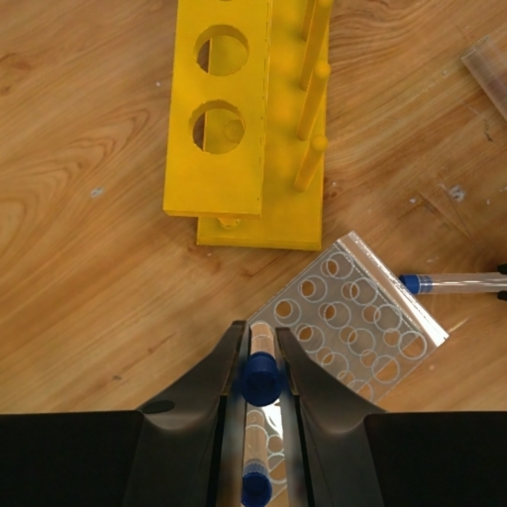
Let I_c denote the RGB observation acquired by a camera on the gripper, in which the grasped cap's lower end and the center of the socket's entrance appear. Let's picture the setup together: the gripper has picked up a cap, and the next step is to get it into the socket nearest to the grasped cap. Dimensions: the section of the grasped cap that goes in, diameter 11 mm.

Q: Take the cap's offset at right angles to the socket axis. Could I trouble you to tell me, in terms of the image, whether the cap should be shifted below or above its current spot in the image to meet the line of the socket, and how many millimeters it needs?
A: Above, 2.3 mm
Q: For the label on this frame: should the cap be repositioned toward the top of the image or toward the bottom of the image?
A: Top
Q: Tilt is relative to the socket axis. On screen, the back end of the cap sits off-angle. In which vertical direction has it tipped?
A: Down
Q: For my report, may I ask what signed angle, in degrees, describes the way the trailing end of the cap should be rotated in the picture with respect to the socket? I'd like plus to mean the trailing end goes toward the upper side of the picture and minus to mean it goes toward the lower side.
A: +16°
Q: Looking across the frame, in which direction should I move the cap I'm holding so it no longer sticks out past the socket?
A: To the right.
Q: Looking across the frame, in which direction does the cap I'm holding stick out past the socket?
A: To the left.
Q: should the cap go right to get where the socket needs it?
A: yes
